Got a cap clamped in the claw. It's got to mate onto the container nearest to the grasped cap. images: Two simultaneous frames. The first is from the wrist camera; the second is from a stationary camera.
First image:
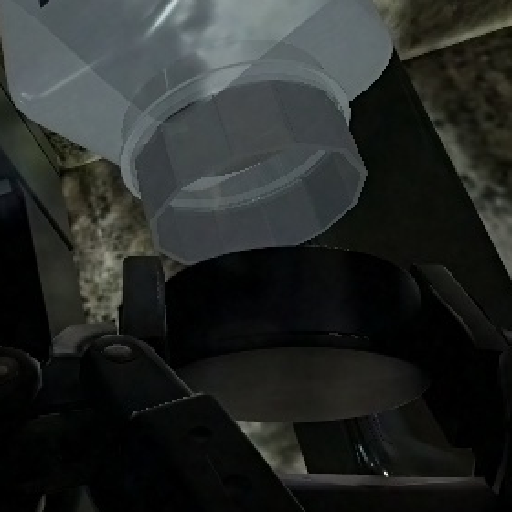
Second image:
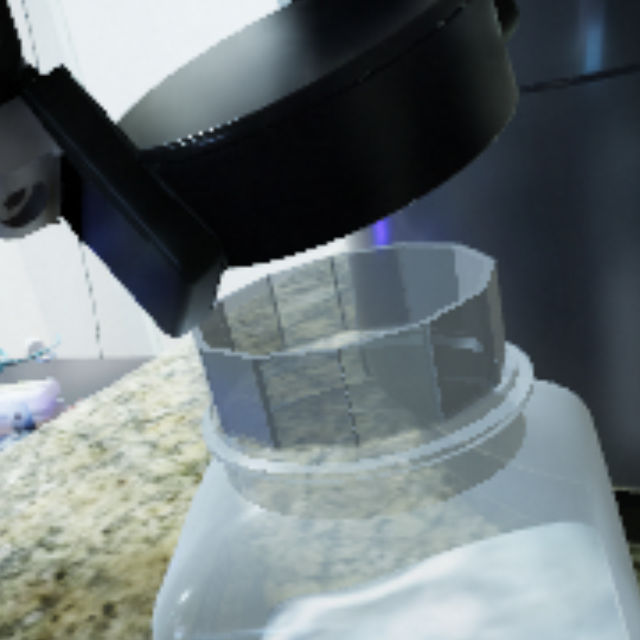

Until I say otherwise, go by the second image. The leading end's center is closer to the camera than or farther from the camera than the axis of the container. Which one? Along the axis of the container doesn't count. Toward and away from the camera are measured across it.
Closer

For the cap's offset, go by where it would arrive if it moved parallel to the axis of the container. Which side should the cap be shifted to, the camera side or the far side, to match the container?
The far side, 2 mm.

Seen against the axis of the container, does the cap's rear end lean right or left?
Left

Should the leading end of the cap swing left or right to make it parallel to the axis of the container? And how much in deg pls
Left, 9°

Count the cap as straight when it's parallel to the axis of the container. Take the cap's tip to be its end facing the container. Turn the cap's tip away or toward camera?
toward

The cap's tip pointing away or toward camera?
away

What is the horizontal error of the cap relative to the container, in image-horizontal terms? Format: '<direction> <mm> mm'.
right 2 mm

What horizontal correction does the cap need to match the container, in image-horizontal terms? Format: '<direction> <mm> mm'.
left 2 mm
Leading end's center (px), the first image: (284, 302)
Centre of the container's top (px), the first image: (258, 211)
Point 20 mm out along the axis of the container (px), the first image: (285, 292)
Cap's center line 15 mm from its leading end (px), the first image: (288, 371)
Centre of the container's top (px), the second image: (333, 294)
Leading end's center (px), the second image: (321, 167)
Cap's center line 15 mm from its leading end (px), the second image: (285, 75)
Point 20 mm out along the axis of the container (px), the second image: (309, 175)
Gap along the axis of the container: 21 mm
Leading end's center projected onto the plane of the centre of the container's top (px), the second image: (346, 296)
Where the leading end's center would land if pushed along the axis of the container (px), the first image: (256, 219)

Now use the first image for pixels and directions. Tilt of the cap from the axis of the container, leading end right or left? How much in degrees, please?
Right, 14°

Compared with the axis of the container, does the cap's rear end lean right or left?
Left

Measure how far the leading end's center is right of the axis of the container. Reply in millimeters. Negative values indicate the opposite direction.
-1

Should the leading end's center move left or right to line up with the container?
Right
